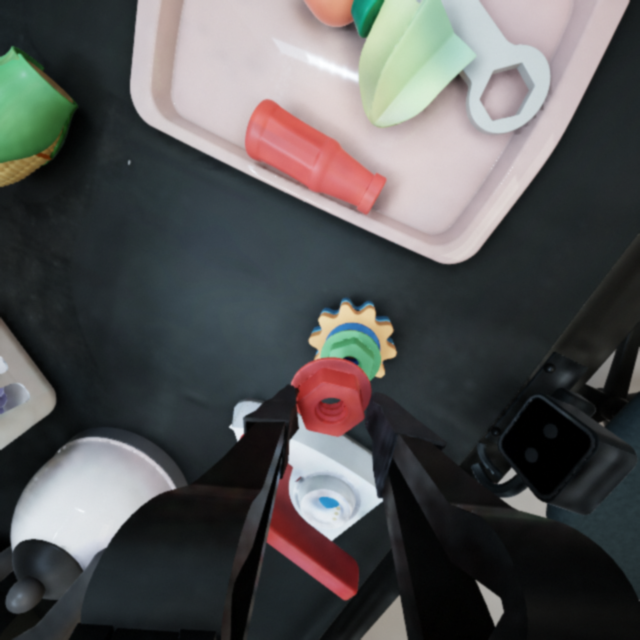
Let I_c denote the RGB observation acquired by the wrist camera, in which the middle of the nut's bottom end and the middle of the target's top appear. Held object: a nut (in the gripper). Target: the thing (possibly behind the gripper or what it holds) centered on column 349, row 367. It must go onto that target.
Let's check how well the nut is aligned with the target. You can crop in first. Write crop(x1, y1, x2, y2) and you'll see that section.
crop(260, 310, 410, 460)
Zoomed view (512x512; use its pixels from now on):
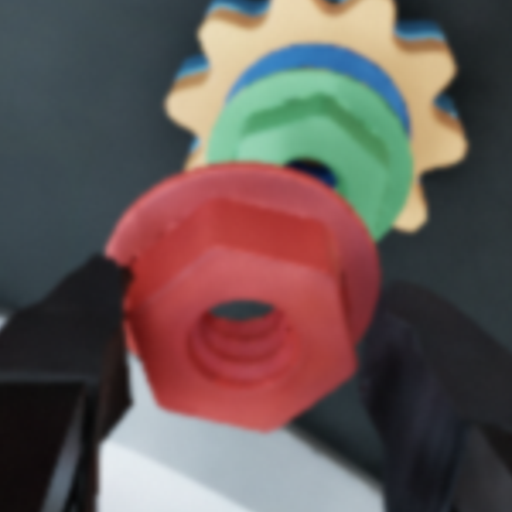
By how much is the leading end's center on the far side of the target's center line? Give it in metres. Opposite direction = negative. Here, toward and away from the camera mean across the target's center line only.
-0.0029
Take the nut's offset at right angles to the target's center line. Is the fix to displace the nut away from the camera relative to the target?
Yes
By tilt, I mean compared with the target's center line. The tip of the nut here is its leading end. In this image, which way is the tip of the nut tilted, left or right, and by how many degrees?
Left, 7 degrees
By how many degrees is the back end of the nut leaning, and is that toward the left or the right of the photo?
7°, toward the right.
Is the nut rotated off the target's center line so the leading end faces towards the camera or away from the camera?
towards
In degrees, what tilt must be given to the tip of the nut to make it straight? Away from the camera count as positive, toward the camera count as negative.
+7°
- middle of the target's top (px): [306, 196]
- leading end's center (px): [240, 277]
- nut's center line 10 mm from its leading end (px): [242, 331]
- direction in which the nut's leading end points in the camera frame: [0.01, -0.40, 0.92]
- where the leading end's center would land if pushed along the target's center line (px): [259, 173]
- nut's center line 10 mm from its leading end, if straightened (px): [232, 321]
